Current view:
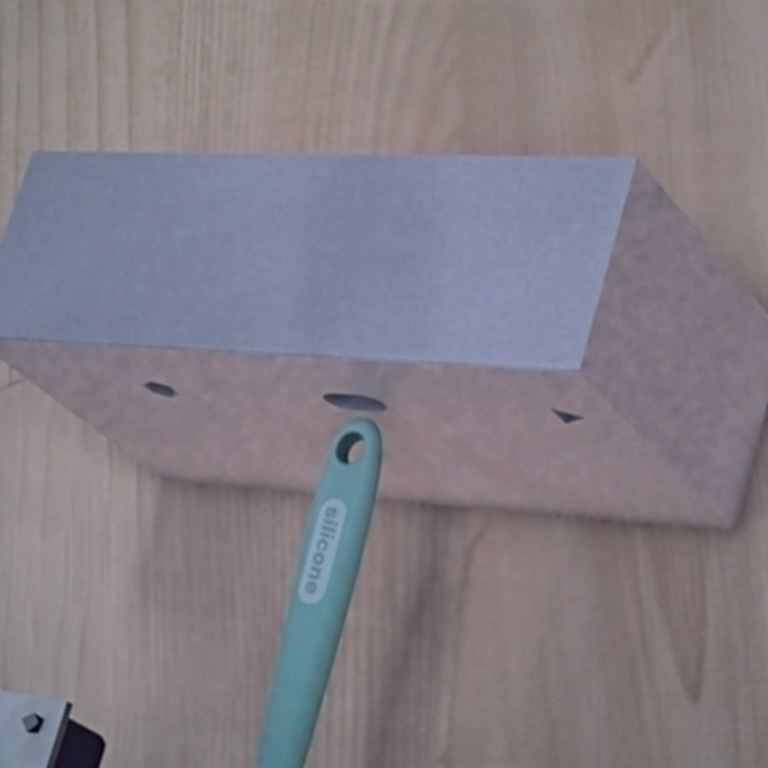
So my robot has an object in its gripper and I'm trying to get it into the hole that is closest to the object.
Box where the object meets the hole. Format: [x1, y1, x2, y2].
[220, 360, 530, 670]
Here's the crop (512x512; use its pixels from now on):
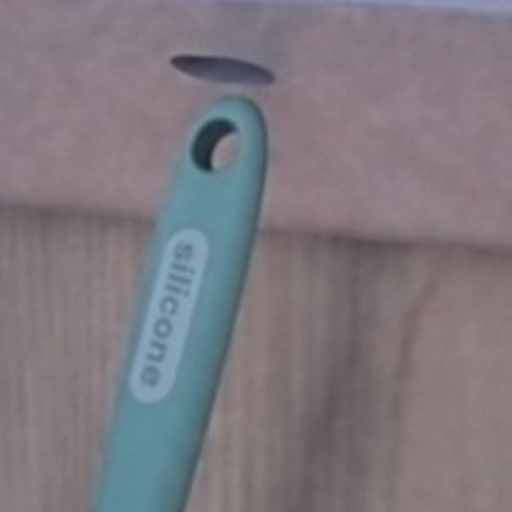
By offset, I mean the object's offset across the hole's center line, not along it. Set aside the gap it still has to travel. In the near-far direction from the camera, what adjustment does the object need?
Move it nearer the camera.
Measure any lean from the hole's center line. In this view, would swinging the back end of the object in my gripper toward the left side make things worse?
No
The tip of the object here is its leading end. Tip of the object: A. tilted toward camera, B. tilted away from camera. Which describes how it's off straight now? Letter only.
A
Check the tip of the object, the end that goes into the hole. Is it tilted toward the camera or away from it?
Toward the camera
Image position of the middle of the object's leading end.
[239, 96]
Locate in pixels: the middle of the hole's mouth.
[222, 70]
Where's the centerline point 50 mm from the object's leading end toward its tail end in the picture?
[152, 450]
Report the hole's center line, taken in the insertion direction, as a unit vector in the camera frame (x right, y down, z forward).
[0.27, -0.91, 0.33]
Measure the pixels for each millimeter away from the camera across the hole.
2.4
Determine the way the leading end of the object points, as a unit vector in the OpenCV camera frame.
[0.23, -0.94, 0.25]
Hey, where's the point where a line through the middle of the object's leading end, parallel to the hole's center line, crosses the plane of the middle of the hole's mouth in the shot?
[244, 79]
